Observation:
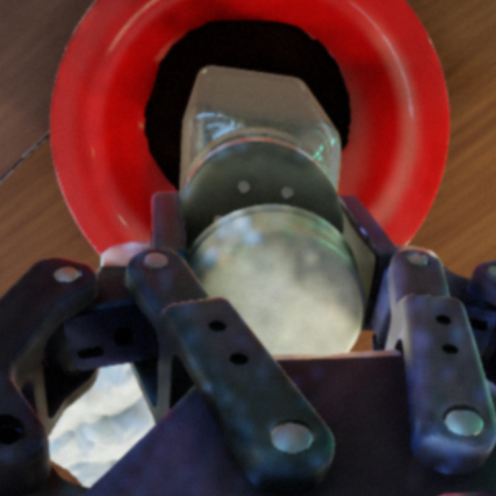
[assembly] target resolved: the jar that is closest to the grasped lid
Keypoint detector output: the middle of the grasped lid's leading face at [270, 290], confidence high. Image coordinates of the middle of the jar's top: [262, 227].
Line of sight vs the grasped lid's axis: 34°

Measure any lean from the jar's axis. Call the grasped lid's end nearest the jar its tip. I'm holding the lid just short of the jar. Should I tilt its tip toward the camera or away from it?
Away from the camera.

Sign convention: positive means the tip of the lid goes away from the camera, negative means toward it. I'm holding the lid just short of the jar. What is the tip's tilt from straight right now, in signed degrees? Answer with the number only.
-7
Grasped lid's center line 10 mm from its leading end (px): [277, 313]
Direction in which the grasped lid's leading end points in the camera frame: [-0.01, -0.41, 0.91]
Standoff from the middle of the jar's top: 4.9 mm

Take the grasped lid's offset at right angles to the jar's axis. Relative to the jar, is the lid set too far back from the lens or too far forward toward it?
Too far back from the lens, 14.8 mm.

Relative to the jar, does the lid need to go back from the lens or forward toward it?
Forward toward the lens, 14.8 mm.
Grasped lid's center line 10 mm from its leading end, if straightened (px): [273, 309]
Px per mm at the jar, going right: 4.1
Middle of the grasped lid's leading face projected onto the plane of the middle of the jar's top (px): [269, 281]

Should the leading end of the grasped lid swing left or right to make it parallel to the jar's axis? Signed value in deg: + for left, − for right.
-4

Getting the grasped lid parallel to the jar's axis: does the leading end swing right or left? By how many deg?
Right, 4°
